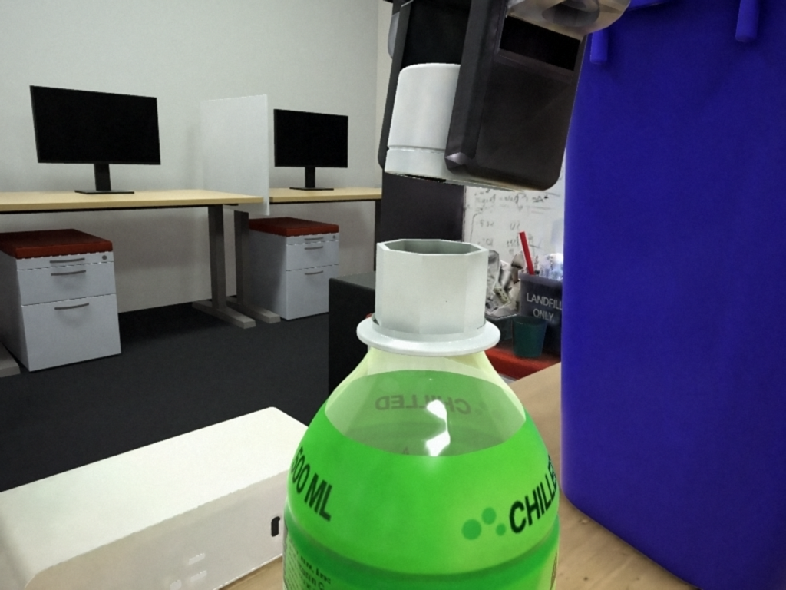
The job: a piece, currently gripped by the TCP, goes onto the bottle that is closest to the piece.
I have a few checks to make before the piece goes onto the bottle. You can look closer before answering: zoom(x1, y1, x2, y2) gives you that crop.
zoom(280, 90, 540, 350)
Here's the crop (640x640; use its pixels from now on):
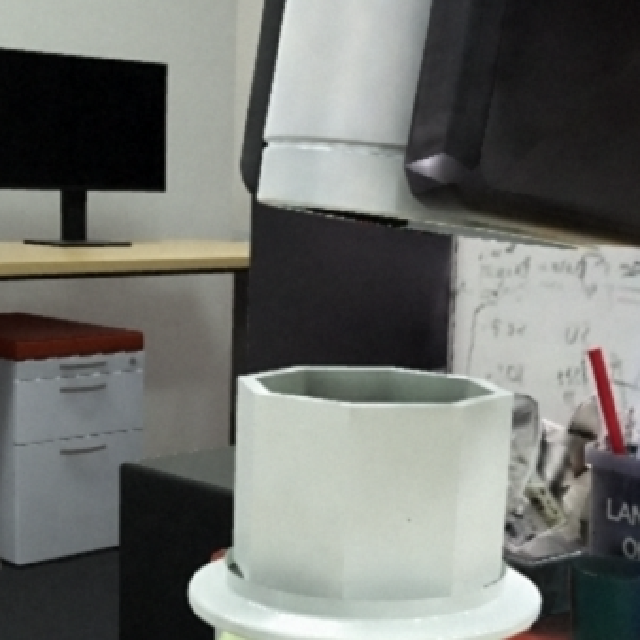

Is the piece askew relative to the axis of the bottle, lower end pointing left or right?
left

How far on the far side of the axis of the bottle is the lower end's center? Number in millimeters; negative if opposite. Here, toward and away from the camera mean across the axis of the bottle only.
-1

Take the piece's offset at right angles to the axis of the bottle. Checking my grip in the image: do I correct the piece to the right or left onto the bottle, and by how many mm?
Left, 4 mm

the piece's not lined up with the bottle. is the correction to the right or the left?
to the left

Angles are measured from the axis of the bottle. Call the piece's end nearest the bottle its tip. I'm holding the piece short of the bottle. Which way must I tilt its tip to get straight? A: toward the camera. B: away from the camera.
B

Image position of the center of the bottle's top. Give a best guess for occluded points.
(373, 385)

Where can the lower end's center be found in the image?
(426, 228)

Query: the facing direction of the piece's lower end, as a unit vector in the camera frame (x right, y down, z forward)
[-0.15, 0.97, 0.17]

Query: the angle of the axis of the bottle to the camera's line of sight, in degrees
82°

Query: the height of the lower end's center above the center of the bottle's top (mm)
14 mm

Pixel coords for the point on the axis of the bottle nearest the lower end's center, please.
(380, 226)

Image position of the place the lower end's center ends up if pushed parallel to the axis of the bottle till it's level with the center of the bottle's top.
(418, 388)

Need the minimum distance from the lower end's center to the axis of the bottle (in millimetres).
4 mm
